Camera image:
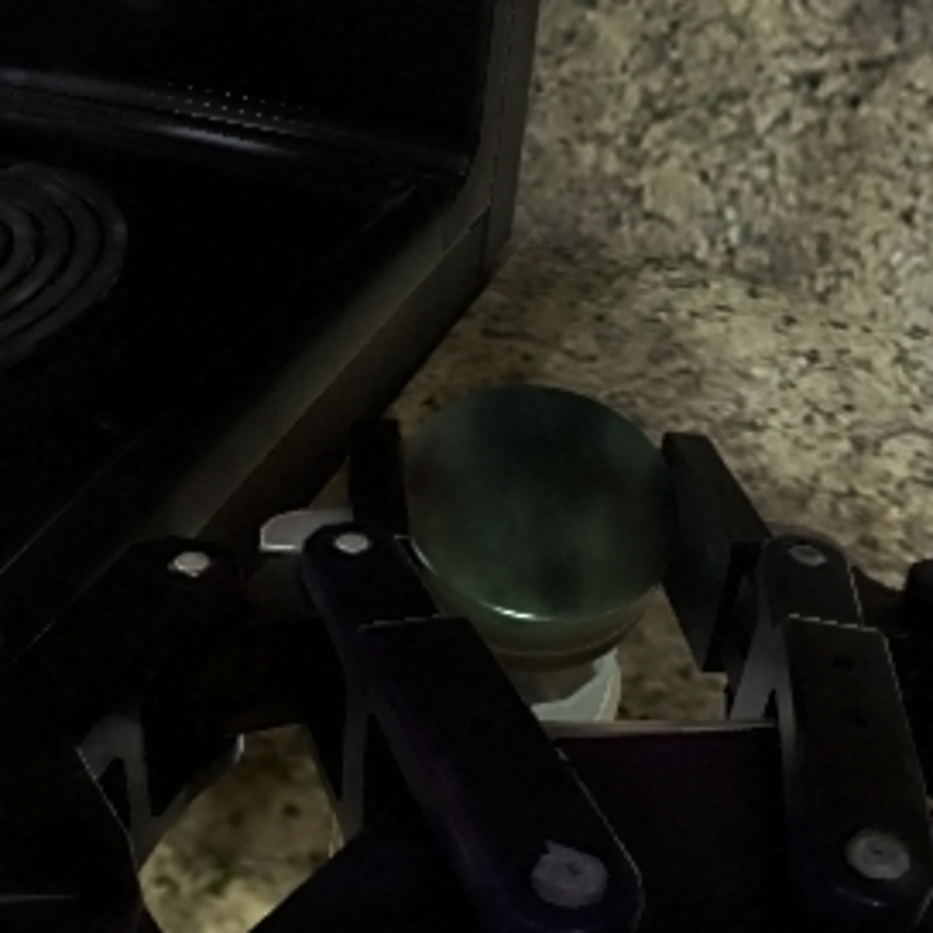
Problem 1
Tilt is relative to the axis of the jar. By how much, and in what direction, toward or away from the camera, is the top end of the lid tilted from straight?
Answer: 14° toward the camera
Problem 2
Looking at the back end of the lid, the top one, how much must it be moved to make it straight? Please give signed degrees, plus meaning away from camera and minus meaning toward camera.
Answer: +14°
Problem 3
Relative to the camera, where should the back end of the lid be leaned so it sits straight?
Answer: Away from the camera
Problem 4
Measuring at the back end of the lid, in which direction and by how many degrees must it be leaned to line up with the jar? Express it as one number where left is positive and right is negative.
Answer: +4°
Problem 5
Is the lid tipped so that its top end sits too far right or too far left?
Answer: right
